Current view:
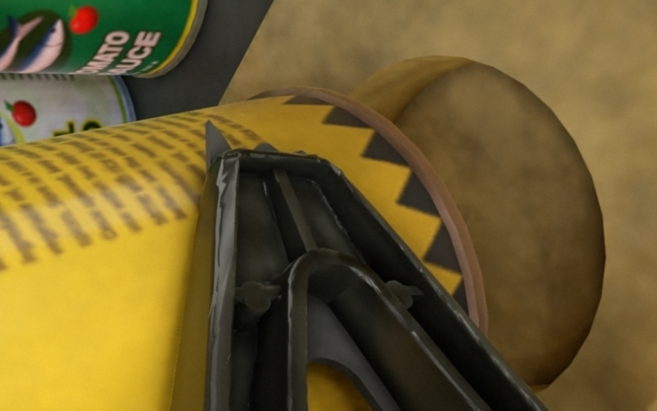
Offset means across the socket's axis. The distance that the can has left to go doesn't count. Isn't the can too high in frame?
No

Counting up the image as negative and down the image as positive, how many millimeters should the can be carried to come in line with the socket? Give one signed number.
-3.2 mm

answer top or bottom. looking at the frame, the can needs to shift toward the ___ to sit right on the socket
top

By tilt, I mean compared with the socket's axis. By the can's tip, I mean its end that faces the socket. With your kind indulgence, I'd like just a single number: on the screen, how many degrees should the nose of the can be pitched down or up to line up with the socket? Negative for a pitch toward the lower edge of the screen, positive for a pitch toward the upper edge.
-7°

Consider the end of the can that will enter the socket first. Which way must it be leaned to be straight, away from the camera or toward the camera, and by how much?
Away from the camera, 3°

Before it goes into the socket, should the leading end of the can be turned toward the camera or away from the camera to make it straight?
away

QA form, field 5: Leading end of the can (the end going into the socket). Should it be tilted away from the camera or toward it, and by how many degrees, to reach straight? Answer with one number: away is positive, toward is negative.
3°

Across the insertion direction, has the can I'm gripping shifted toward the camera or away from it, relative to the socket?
It has shifted away from the camera.
